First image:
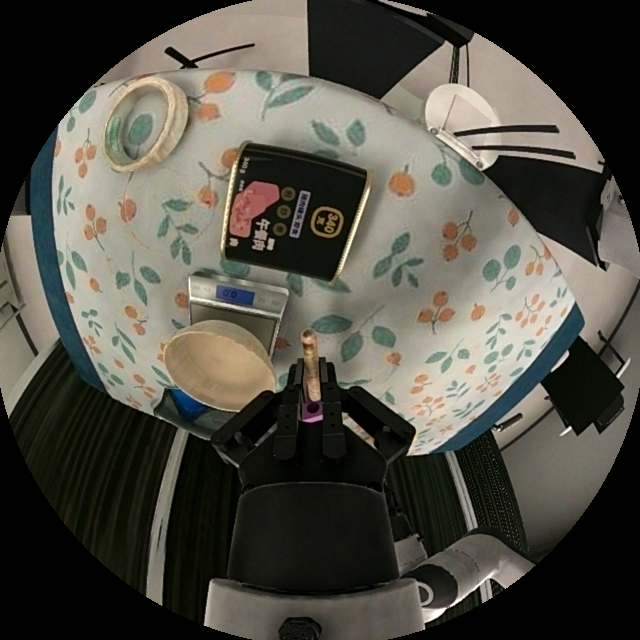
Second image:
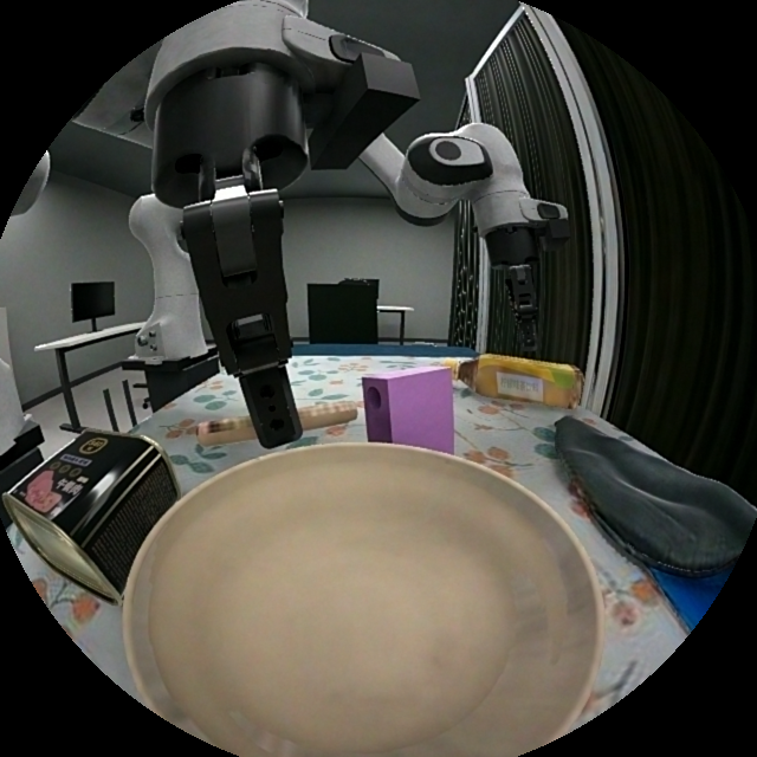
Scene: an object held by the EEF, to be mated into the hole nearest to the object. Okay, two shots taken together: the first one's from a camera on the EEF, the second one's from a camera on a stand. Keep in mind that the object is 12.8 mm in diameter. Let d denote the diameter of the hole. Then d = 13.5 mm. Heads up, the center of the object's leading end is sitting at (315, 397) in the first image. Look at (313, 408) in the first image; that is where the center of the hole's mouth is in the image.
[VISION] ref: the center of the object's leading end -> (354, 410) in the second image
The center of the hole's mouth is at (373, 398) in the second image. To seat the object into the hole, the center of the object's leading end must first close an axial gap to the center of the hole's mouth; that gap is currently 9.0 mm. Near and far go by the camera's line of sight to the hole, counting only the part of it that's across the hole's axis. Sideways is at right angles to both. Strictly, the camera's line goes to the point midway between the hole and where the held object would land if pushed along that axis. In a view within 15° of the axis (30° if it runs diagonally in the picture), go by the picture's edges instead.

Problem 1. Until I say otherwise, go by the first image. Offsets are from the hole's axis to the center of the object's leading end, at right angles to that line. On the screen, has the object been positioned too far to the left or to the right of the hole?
It has been positioned too far to the right.
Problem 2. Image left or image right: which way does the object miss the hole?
Image right
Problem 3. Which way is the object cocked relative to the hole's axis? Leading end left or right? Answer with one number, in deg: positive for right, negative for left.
-10
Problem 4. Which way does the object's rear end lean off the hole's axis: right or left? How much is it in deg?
Right, 10°
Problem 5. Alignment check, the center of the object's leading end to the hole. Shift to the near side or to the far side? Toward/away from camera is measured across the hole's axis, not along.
Near side
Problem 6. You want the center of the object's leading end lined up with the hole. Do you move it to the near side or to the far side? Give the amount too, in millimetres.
Near side, 4.7 mm
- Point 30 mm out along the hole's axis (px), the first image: (305, 392)
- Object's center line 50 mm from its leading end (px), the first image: (312, 363)
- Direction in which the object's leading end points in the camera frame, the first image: [0.05, 0.83, 0.56]
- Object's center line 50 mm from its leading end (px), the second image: (264, 425)
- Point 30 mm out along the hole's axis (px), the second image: (324, 409)
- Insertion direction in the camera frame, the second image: [0.81, -0.14, 0.57]
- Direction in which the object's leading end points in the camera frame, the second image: [0.90, -0.13, 0.43]
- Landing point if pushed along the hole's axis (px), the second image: (368, 406)
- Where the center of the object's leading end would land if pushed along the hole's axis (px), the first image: (317, 402)
